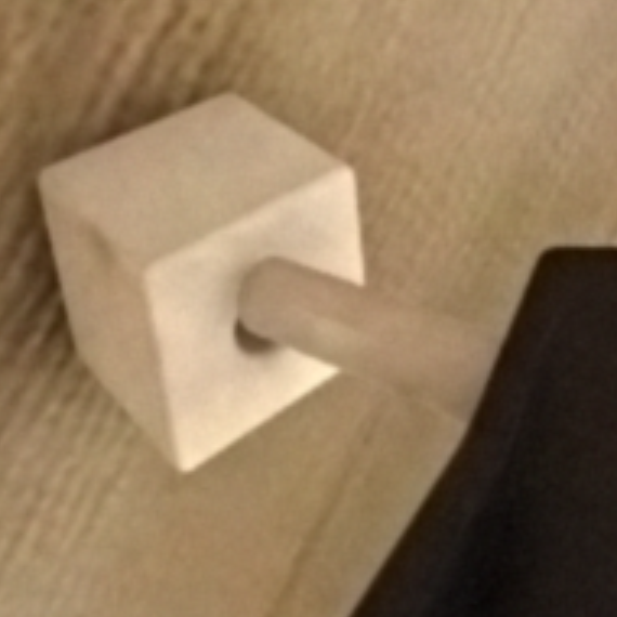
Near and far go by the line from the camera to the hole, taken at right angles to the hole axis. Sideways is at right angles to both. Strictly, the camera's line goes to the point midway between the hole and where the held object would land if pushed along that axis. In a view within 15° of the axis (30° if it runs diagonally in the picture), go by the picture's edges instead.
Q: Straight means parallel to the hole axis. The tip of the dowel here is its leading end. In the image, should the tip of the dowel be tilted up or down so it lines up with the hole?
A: up
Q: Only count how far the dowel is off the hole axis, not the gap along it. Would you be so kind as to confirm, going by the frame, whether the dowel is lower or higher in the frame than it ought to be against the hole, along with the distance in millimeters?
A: Higher, 1.6 mm
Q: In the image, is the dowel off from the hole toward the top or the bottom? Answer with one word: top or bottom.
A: top
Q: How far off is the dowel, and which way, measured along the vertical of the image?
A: 1.6 mm toward the top
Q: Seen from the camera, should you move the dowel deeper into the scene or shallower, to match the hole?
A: Deeper
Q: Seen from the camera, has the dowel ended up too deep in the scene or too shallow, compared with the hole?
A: Too shallow
